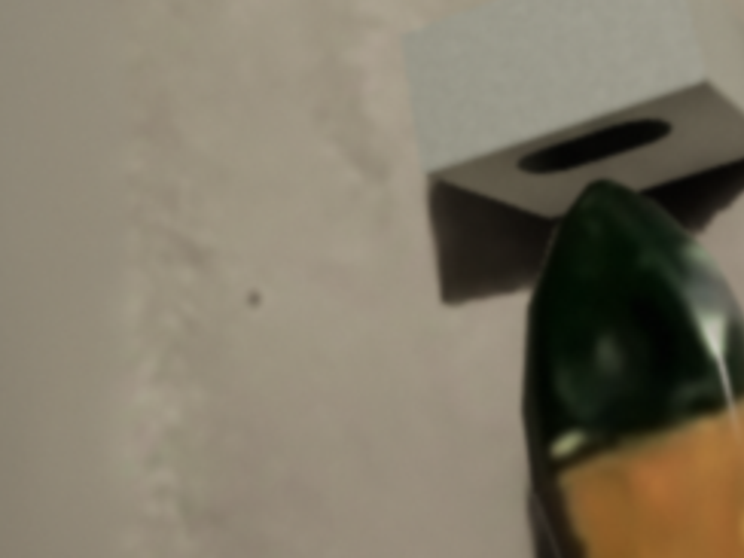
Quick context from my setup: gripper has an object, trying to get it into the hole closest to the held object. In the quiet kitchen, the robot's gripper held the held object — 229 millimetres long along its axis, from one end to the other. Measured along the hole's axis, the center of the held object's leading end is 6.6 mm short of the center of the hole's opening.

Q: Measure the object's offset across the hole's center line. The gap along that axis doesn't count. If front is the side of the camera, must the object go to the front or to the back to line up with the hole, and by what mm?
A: To the back, 3 mm.
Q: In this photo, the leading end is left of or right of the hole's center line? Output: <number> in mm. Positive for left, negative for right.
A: 0
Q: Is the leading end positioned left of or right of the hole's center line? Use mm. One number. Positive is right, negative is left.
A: 0
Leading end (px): (599, 183)
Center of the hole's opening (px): (594, 147)
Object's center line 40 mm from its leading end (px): (657, 456)
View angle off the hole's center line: 74 degrees
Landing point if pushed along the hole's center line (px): (591, 143)
